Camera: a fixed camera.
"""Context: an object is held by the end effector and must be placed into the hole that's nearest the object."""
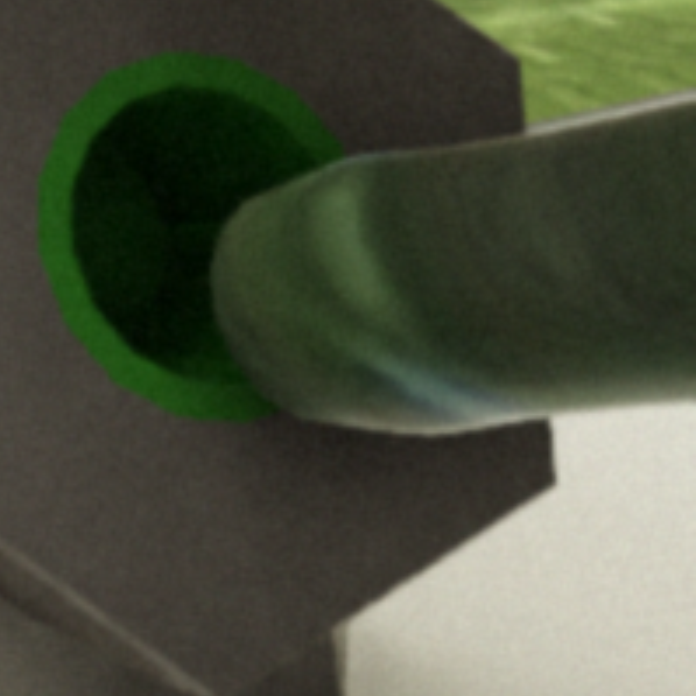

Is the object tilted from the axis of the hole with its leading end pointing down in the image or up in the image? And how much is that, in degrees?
6° down
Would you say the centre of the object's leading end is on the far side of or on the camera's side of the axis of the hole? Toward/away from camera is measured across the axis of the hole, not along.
far side
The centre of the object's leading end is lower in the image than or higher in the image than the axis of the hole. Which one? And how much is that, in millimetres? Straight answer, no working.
5.3 mm lower
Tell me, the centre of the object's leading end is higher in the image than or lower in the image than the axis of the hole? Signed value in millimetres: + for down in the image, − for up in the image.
+5.3
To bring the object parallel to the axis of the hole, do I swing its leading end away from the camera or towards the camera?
away
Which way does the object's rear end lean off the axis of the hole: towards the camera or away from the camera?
away
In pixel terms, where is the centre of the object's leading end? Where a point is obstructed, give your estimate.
[286, 307]
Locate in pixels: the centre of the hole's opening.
[207, 231]
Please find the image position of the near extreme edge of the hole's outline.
[69, 232]
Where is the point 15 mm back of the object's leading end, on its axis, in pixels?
[458, 283]
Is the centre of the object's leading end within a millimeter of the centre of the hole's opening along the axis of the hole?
no
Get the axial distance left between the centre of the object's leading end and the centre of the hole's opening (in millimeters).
6.7
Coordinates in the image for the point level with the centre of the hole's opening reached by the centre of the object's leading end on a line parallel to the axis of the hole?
[232, 305]
